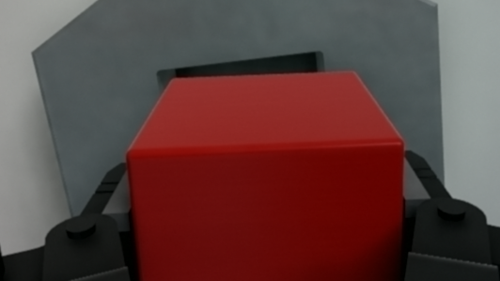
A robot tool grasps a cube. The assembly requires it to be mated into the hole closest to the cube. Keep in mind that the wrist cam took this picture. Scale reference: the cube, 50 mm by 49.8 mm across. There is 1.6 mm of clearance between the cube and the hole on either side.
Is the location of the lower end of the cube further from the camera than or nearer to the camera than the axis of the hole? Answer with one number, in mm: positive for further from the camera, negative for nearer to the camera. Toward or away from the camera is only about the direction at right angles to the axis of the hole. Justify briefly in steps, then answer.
Leading end at [267, 159], hole at [250, 138]
Gap along the axis ≈ 24.2 mm
Pushed straight in, it lands at [266, 128]
Its miss has a component of 10.2 px nearer to the camera
Scale that way ≈ 2.86 px/mm
Offset = 10.2 / 2.86 = 3.6 mm
Answer: -3.6

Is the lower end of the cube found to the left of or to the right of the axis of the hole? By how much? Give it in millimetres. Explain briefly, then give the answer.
Leading end at [267, 159], hole at [250, 138]
Gap along the axis ≈ 24.2 mm
Pushed straight in, it lands at [266, 128]
Its miss has a component of 16.0 px to the right
Scale that way ≈ 3.05 px/mm
Offset = 16.0 / 3.05 = 5.2 mm
Answer: 5.2 mm right

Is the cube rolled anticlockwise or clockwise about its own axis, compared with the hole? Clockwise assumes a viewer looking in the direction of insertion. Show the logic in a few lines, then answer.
Across its leading end, its midline runs from [178, 163] to [355, 155]
Matched to the hole, that would run from [178, 170] to [355, 148]
So it's rolled about 5° clockwise
Answer: Clockwise

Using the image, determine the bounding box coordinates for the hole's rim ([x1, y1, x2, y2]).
[155, 50, 337, 219]

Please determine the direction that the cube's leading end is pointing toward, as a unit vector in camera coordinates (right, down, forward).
[-0.04, -0.25, 0.97]

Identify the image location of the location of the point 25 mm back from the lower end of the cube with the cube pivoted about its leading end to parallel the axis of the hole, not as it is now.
[268, 203]
